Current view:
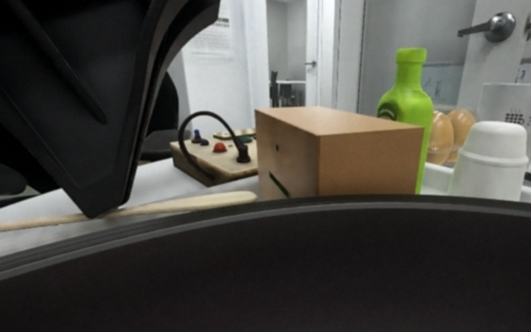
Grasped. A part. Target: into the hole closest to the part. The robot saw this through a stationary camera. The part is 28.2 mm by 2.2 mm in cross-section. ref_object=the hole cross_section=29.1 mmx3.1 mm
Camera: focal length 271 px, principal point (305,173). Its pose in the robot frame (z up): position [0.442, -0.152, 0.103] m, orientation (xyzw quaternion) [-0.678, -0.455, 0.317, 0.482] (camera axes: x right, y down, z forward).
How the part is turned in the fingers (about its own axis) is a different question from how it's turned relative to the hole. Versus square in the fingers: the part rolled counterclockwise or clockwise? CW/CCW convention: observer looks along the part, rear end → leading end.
Clockwise
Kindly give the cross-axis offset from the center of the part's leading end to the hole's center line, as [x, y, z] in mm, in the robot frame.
[-0.3, 0.0, 4.2]
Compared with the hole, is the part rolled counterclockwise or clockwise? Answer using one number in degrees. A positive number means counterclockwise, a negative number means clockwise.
13
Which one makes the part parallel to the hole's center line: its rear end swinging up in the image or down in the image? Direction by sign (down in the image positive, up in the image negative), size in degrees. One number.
2
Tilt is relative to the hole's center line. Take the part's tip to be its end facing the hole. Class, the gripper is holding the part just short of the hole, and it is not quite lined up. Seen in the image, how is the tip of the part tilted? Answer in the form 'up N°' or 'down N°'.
down 2°
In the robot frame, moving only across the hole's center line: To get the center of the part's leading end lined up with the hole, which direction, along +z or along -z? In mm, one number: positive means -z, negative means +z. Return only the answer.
-4
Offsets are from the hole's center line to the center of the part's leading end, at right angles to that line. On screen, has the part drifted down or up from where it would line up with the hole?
Down
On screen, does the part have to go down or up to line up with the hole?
Up
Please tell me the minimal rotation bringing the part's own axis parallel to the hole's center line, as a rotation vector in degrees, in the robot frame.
[2, 0, 1]
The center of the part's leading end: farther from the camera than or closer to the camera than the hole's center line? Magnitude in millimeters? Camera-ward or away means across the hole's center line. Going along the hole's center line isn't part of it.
1 mm farther
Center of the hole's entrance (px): (278,184)
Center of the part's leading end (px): (255,195)
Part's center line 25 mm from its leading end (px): (200,202)
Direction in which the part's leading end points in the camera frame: [0.93, -0.09, 0.37]
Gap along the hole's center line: 12 mm
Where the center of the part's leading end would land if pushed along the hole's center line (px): (278,192)
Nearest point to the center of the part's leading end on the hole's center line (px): (254,187)
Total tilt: 2°
